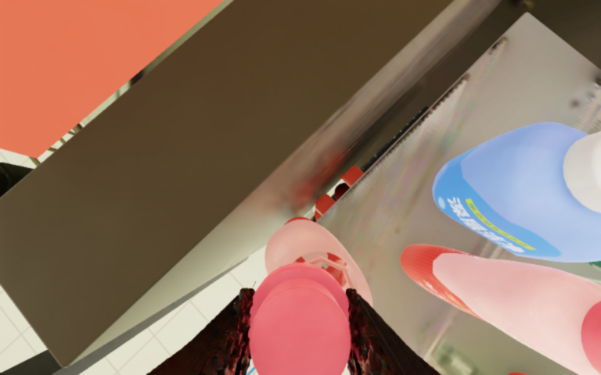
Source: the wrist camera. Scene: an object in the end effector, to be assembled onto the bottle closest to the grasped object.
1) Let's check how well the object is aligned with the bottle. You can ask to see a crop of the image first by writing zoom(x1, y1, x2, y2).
zoom(220, 195, 400, 375)
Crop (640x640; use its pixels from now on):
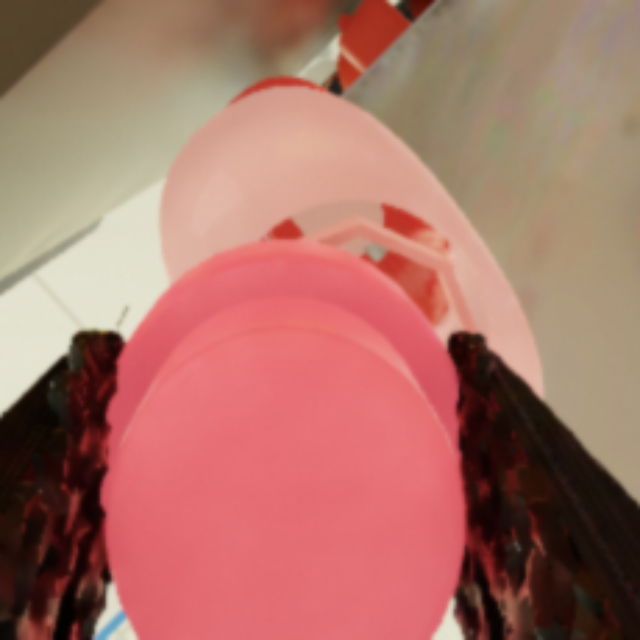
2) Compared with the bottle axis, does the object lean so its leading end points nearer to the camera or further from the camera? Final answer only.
Further
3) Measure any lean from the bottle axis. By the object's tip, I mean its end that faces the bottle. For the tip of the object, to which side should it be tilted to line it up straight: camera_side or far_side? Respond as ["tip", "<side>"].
["tip", "camera_side"]
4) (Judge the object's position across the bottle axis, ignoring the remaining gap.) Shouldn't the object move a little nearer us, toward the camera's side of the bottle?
Yes
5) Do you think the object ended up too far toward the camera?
No
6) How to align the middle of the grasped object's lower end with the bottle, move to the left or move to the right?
Right
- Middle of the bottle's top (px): [359, 356]
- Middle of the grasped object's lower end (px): [284, 418]
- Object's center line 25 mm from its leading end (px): [285, 510]
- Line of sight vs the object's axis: 15°
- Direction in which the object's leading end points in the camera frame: [-0.01, 0.20, 0.98]
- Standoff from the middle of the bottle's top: 11.9 mm
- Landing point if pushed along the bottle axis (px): [285, 382]
